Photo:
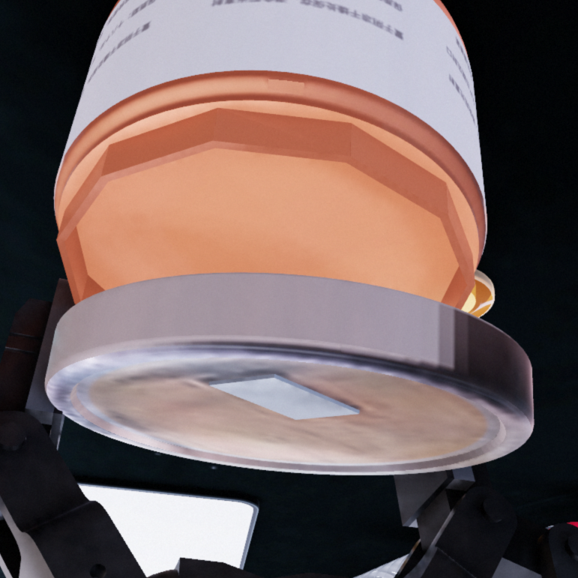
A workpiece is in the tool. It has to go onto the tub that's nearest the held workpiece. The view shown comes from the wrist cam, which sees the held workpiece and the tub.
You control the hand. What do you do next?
Tilt the workpiece's back end 10° closer to the camera, pivoting on its leading end. Move the workpiece 6 mm left and 4 mm closer to the camera. Then slide it straight on.
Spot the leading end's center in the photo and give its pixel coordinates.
(289, 374)
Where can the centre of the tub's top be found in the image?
(263, 294)
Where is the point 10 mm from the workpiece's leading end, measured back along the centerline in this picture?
(285, 426)
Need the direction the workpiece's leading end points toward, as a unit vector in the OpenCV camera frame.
[0.09, -0.94, 0.34]
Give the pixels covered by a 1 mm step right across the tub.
5.2
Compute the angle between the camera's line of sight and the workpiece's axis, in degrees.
72
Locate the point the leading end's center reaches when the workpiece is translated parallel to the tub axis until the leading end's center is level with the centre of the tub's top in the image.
(294, 309)
